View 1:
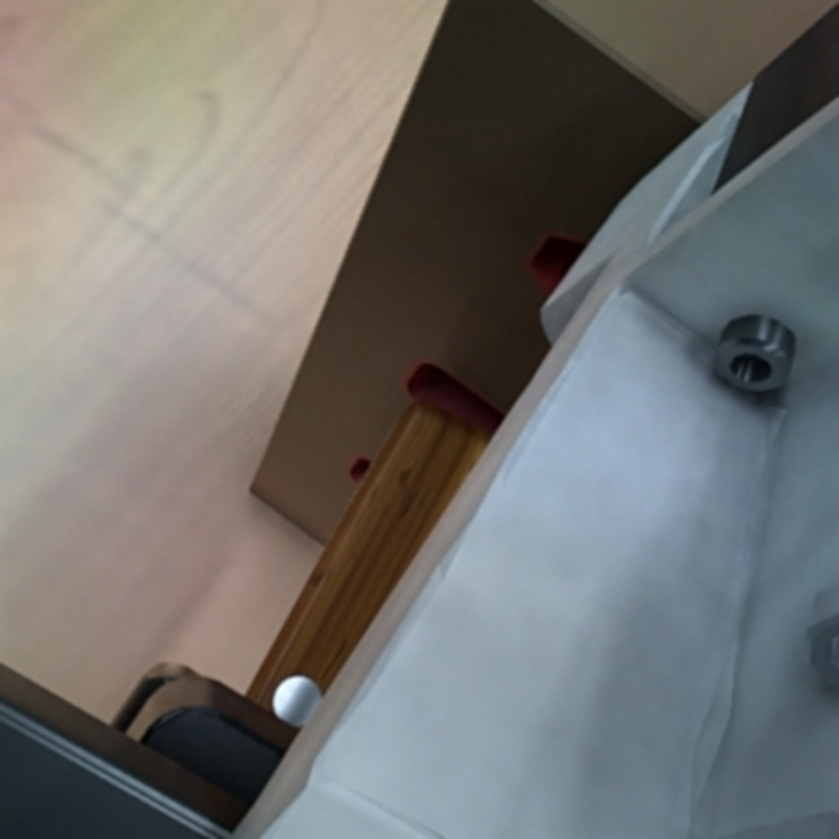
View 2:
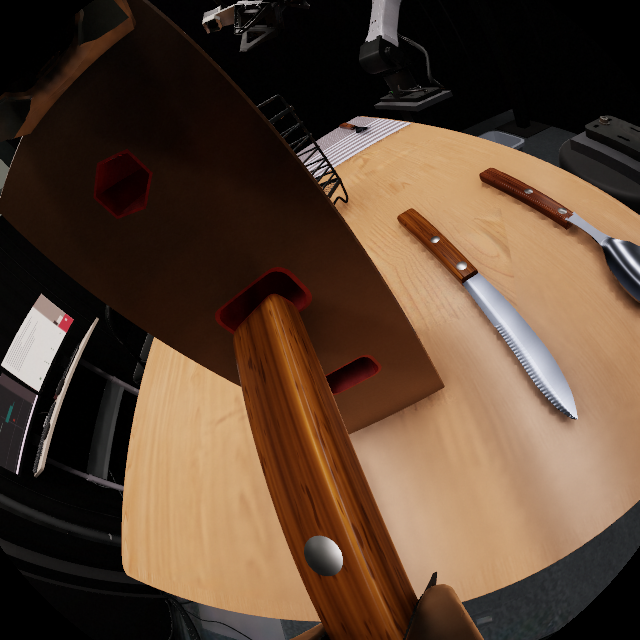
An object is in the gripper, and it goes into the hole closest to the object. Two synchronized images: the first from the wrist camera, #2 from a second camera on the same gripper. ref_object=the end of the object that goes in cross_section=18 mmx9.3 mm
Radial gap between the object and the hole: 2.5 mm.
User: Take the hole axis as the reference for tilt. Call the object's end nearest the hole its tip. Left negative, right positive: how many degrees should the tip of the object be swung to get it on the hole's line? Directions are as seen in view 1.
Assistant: 6°
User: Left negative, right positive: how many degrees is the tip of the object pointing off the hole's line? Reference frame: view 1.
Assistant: -6°
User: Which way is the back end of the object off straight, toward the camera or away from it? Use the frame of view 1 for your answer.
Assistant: Away from the camera, by 7°.
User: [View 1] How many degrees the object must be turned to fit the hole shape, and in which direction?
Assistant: 7° clockwise
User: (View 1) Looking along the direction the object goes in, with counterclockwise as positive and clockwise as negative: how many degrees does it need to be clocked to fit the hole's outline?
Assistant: -7°
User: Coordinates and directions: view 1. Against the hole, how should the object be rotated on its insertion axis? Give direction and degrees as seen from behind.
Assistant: Clockwise 7°
